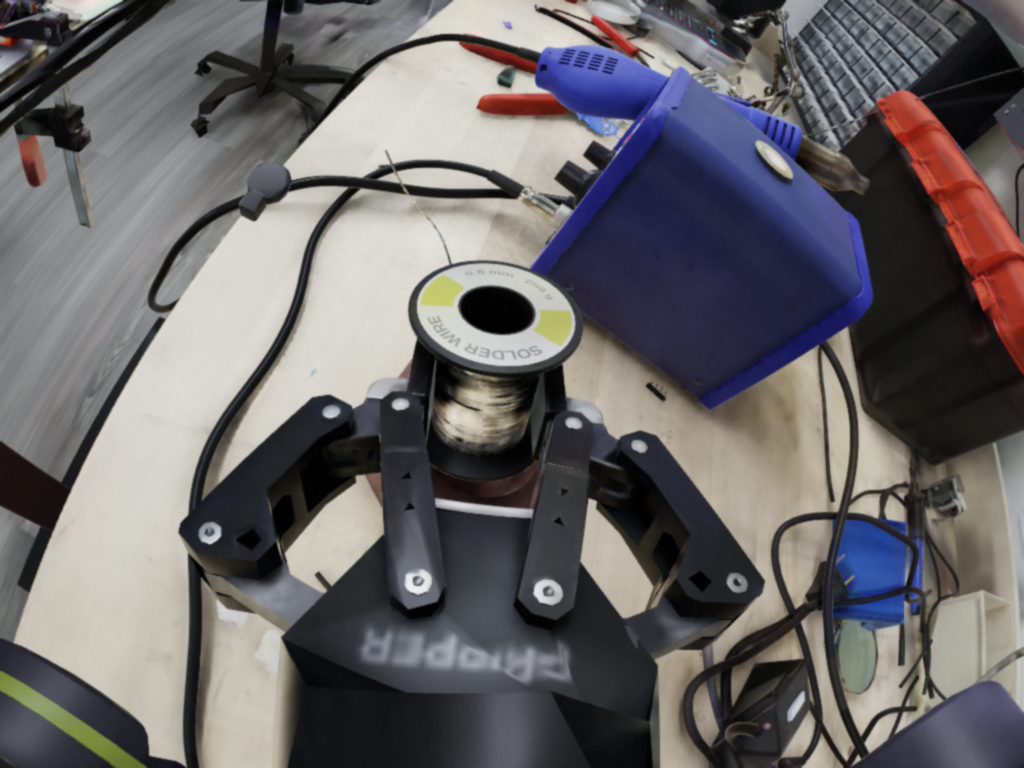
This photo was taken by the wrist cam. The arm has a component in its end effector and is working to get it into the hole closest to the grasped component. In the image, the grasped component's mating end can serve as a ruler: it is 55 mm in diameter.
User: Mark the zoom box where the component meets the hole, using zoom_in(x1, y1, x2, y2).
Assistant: zoom_in(280, 30, 810, 560)
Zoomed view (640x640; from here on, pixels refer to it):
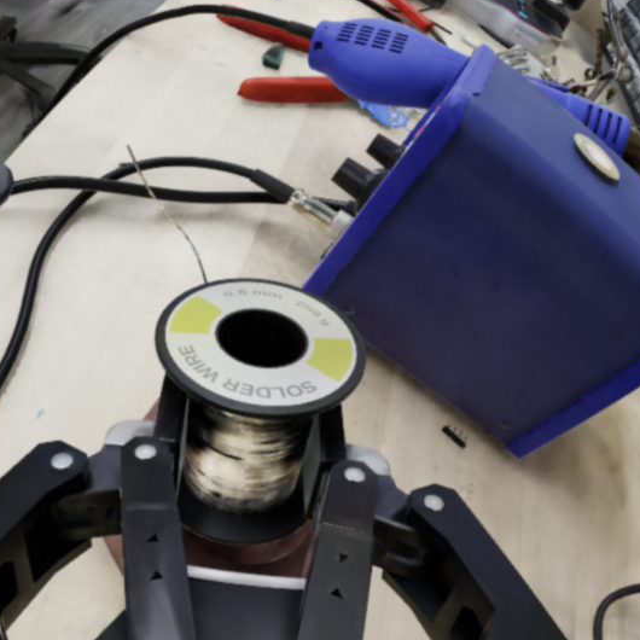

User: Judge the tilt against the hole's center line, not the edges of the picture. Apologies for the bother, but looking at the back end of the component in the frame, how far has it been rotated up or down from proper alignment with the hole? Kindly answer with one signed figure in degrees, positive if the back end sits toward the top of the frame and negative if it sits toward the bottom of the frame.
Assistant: +16.5°

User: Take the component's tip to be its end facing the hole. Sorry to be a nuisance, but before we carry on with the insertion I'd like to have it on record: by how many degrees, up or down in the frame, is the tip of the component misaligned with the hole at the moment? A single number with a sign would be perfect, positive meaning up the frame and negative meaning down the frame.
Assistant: -16.5°

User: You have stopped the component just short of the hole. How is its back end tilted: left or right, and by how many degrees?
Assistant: Left, 13.7°

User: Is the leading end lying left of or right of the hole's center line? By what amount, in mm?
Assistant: left, 5.8 mm

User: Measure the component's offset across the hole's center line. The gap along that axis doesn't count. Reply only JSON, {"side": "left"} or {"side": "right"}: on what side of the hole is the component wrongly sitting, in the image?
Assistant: {"side": "left"}

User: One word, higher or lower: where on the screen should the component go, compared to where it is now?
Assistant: higher

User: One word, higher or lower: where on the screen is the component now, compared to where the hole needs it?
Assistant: lower
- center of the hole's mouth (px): (244, 481)
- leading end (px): (239, 472)
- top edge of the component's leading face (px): (239, 410)
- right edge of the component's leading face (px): (323, 473)
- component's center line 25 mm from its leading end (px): (248, 417)
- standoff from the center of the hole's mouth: 11.1 mm
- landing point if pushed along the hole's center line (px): (227, 484)
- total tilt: 21.8°
